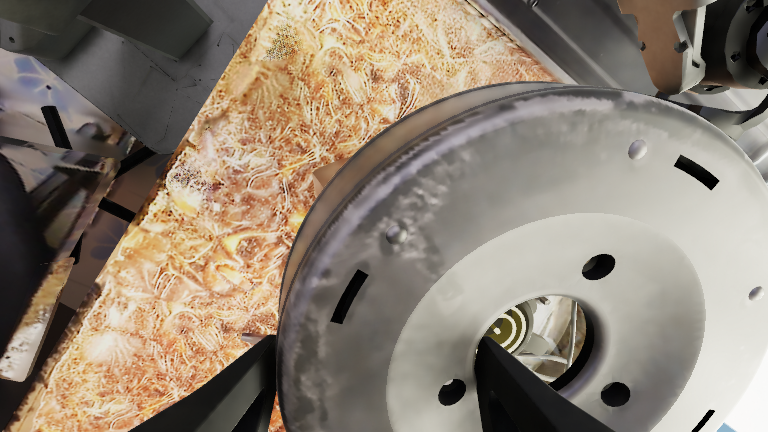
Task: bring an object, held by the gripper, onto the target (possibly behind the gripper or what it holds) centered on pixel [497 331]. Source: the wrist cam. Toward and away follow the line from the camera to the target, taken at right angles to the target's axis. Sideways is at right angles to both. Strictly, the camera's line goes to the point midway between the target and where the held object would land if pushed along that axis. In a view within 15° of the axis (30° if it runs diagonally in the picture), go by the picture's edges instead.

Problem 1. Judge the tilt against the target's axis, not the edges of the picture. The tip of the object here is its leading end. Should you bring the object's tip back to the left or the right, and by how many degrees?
The left, 5°
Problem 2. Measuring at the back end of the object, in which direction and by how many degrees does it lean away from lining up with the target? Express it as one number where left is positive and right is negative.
+5°
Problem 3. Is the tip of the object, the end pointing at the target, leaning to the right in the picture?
Yes
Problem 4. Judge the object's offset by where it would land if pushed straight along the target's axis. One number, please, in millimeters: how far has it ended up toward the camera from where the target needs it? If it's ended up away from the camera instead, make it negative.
+20.5 mm
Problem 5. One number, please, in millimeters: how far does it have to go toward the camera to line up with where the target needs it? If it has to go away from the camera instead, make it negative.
-20.5 mm
